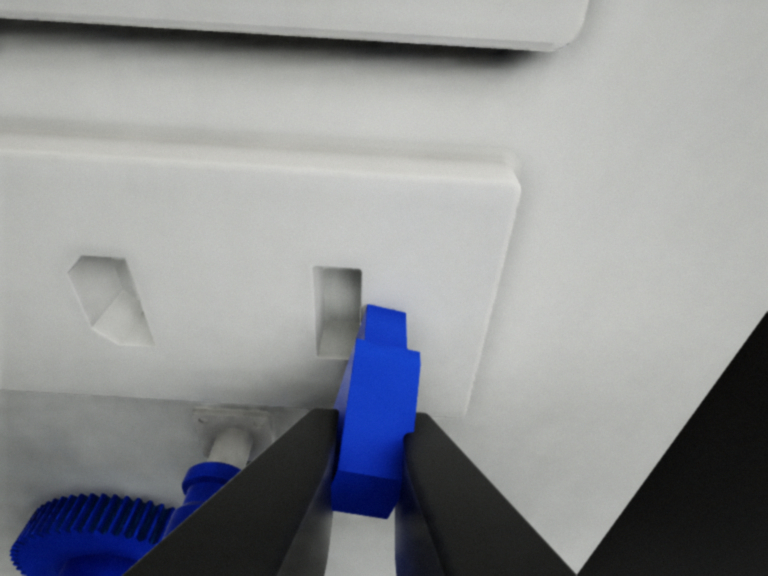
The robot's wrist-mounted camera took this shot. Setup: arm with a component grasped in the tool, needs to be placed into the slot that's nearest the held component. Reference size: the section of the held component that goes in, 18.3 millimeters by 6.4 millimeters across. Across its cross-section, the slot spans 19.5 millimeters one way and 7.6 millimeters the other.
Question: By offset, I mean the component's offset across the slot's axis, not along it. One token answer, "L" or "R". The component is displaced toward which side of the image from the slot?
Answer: R
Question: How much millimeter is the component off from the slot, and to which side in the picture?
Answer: 6.4 mm to the right
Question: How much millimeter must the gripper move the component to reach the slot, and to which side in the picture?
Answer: 6.4 mm to the left
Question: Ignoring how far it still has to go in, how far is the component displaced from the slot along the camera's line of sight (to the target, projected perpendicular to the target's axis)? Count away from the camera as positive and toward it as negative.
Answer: +5.4 mm
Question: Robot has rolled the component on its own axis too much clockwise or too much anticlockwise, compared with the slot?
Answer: clockwise
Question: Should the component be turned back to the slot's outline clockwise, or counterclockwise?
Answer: counterclockwise
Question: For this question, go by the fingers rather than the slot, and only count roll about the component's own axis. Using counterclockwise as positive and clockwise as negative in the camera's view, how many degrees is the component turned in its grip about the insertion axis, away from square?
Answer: -12°
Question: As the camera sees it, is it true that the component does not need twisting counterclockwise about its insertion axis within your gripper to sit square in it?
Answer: No
